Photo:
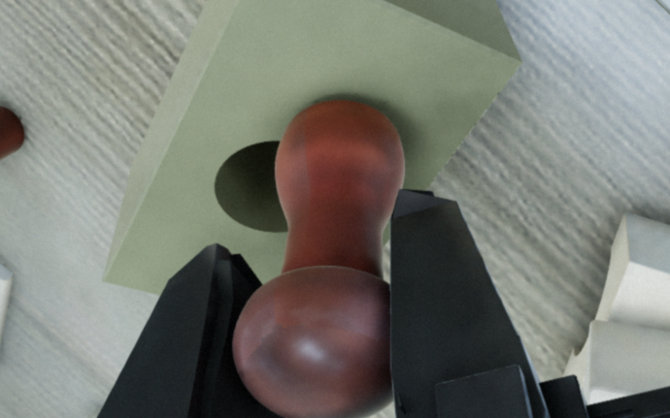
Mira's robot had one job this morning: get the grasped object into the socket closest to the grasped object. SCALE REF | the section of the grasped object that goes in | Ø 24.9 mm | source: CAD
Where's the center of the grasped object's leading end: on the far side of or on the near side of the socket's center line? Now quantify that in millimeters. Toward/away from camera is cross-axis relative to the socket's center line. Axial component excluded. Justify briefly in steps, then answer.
Leading end at x=341, y=145, socket at x=278, y=188
Gap along the axis ≈ 2.3 mm
Pushed straight in, it lands at x=341, y=138
Its miss has a component of 48.4 px to the near side
Scale that way ≈ 3.66 px/mm
Offset = 48.4 / 3.66 = 13.2 mm
Answer: near side, 13.2 mm
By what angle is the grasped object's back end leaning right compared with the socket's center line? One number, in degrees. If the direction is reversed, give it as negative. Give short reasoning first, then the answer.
Leading end at x=341, y=145
50 mm back along its center line: x=326, y=361
If it were straight, that would be at x=358, y=361
The difference has a component of 32.3 px left
At about 6.82 px/mm, that's 32.3 / 6.82 = 4.7 mm
Its back end leans asin(4.7 / 50) = 5° that way, so its leading end points right
Answer: -5
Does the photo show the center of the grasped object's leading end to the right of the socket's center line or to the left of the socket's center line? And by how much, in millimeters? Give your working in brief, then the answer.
Leading end at x=341, y=145, socket at x=278, y=188
Gap along the axis ≈ 2.3 mm
Pushed straight in, it lands at x=341, y=138
Its miss has a component of 64.3 px right
Scale that way ≈ 4.87 px/mm
Offset = 64.3 / 4.87 = 13.2 mm
Answer: right, 13.2 mm
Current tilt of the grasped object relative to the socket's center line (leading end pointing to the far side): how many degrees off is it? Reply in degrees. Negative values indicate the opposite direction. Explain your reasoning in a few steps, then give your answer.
If it were straight, the grasped object would be seen about 40° from end-on
It's seen about 40° from end-on
Its back end leans 40 - 40 = 0°
Answer: 0
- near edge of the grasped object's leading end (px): x=342, y=97
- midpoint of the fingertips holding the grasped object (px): x=333, y=257
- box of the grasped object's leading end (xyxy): [281, 97, 401, 189]
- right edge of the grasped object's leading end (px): x=401, y=147
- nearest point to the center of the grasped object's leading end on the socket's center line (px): x=277, y=196
